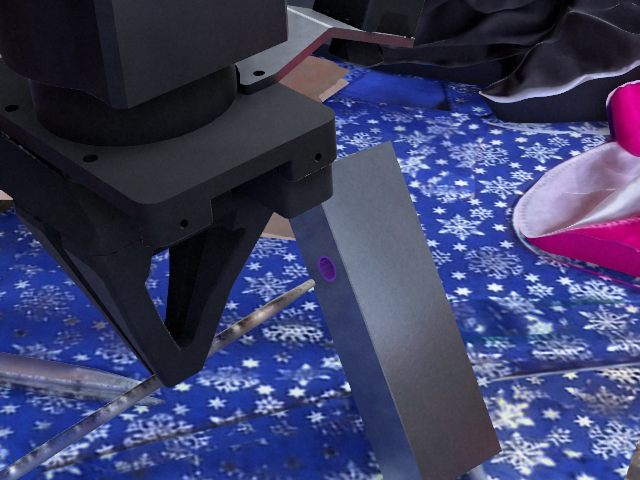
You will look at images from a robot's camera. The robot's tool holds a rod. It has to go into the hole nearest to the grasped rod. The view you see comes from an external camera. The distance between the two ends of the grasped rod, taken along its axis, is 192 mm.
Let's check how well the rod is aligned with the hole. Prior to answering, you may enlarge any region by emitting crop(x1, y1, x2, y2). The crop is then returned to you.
crop(240, 220, 380, 360)
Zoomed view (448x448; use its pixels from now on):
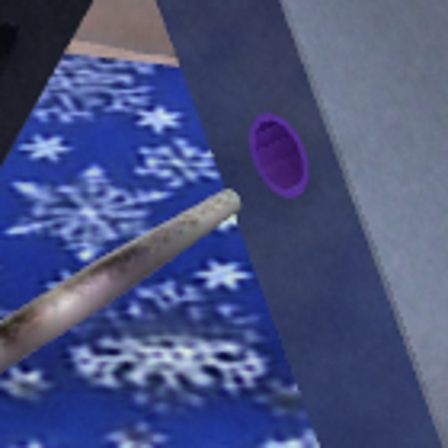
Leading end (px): x=237, y=196
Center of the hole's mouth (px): x=278, y=155
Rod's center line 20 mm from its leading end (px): x=96, y=286
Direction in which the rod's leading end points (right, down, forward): [0.74, -0.46, 0.49]
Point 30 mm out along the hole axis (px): x=64, y=248
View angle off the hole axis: 55.3 deg
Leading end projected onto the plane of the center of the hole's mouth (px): x=295, y=171
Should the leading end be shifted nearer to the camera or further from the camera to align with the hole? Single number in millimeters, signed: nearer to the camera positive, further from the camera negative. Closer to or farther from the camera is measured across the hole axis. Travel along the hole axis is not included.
-1.6
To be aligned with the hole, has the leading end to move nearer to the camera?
No
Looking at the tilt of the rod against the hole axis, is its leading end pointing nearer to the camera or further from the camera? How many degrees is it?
5.3 deg nearer
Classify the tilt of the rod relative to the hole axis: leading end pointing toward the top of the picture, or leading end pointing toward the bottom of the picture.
Up
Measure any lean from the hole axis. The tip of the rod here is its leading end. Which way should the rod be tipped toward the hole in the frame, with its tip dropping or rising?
dropping
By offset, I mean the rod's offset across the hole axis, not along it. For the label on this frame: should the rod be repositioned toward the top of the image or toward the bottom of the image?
Top
